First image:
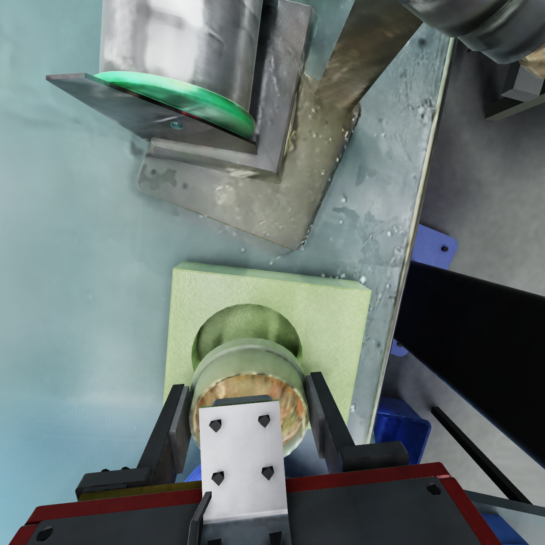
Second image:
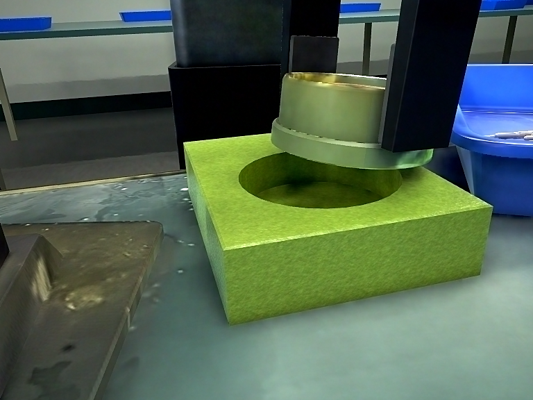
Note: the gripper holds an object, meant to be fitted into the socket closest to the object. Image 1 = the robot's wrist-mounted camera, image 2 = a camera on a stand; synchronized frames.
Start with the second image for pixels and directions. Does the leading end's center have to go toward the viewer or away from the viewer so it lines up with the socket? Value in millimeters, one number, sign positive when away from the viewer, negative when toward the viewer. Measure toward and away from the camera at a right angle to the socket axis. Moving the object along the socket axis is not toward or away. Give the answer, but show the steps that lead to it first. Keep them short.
The second image: leading end at (348, 148), socket at (318, 174)
The first image: leading end at (249, 387), socket at (247, 357)
Let g be the gap along the axis, d the offset away from the second image's camera, and s the offset to the right in the second image
s ≈ 13.5 mm
In the second image it looks 12.2 mm out along the axis: 0.93 g + 0.36 d - 0.01 s = 12.2
In the first image it looks 2.4 mm across the axis (right is positive): 0.89 d - 0.46 s = 2.4
Solving: g = 9.5 mm, d = 9.7 mm
=> -9.7

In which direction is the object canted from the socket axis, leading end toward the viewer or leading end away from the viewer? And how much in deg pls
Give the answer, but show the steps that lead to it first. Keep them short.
If it were straight, the object would be seen about 72° from end-on
It's seen about 77° from end-on
Its tail end leans 77 - 72 = 5° away from the viewer, so its leading end points toward the viewer
=> toward, 5 deg

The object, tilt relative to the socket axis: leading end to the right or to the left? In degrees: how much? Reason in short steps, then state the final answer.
Leading end at (348, 148)
30 mm back along its center line: (358, 83)
If it were straight, that would be at (351, 83)
The difference has a component of 6.5 px to the right
At about 2.29 px/mm, that's 6.5 / 2.29 = 2.8 mm
Its tail end leans asin(2.8 / 30) = 5° that way, so its leading end points to the left
=> left, 5 deg

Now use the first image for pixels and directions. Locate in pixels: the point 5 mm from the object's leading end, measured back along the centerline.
(249, 392)

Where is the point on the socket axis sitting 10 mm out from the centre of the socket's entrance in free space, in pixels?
(247, 363)

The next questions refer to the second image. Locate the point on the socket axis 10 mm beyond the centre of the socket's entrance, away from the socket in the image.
(319, 153)

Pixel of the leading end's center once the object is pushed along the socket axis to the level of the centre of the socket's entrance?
(348, 167)

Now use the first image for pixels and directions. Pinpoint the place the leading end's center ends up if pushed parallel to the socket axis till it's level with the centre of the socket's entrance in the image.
(249, 379)
